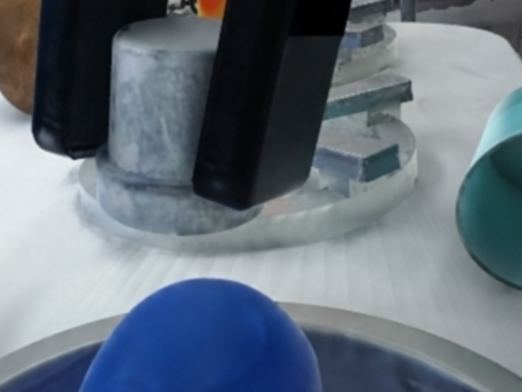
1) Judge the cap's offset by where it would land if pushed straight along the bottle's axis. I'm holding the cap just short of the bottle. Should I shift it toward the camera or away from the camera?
I should shift it away from the camera.

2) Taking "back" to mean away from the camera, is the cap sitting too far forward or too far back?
too far forward

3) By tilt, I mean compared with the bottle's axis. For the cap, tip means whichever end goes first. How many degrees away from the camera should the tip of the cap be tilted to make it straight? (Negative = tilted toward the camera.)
-4°

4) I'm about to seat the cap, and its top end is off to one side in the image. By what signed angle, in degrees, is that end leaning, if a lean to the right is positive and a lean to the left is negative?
7°

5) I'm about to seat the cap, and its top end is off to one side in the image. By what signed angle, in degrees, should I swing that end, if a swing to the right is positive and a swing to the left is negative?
-7°

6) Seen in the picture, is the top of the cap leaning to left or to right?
right
